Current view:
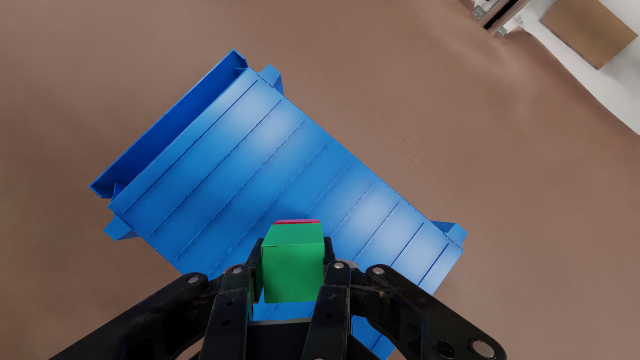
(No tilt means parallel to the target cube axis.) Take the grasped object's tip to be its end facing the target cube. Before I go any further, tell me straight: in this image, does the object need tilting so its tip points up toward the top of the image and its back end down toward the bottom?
No
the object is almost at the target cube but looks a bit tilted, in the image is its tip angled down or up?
its tip is angled up.
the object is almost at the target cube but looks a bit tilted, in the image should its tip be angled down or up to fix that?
its tip should be angled down.
